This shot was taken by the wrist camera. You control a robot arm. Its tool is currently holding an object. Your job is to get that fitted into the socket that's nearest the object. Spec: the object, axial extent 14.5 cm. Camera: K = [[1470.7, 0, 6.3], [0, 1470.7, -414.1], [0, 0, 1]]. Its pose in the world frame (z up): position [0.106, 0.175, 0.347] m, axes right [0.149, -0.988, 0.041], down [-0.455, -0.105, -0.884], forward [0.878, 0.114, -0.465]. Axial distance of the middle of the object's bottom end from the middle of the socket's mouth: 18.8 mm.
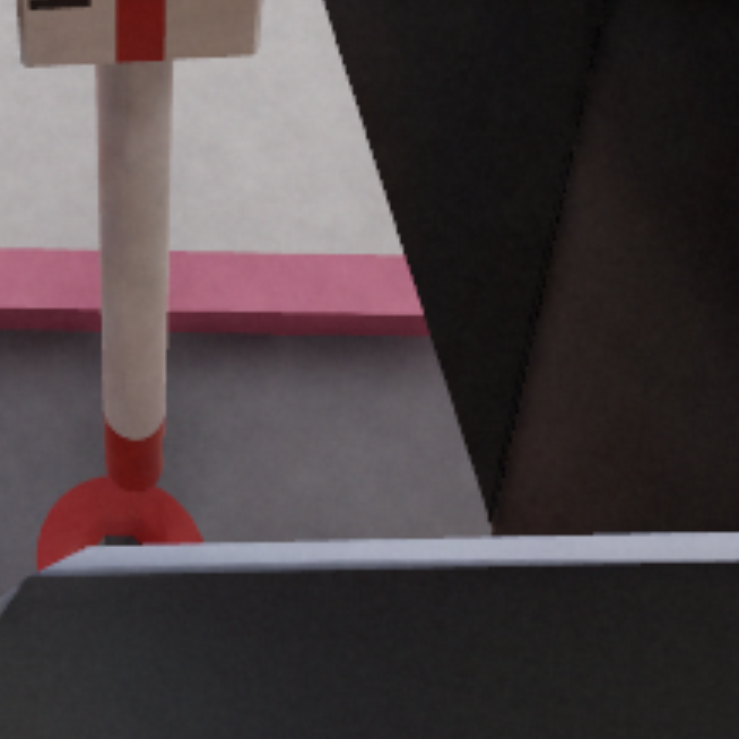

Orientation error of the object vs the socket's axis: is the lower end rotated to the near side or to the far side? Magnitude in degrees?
far side, 8.7 deg
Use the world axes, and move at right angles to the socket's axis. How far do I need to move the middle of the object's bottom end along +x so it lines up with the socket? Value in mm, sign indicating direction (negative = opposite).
0.4
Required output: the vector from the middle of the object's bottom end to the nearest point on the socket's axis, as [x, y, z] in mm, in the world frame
[0.4, 0.0, 0.0]
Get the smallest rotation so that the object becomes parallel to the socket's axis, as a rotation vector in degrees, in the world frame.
[4, 8, 0]
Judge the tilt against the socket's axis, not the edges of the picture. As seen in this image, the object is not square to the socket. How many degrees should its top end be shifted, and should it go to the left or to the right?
3.5 degrees, to the right
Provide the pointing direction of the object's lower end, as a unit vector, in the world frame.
[0.15, -0.07, -0.99]
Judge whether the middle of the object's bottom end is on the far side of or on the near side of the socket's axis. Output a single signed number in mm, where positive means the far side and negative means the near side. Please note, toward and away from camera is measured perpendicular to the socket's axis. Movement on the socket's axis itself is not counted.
-0.4
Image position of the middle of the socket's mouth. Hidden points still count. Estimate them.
(122, 562)
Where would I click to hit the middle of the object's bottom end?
(134, 476)
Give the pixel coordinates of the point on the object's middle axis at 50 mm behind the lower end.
(134, 248)
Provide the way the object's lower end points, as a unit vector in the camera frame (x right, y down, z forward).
[0.05, 0.81, 0.58]
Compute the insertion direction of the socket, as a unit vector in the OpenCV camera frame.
[-0.04, 0.88, 0.47]
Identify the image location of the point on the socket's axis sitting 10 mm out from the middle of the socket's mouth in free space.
(128, 515)
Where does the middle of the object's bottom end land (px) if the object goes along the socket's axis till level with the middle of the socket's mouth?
(122, 565)
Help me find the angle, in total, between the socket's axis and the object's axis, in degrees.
9.4 deg
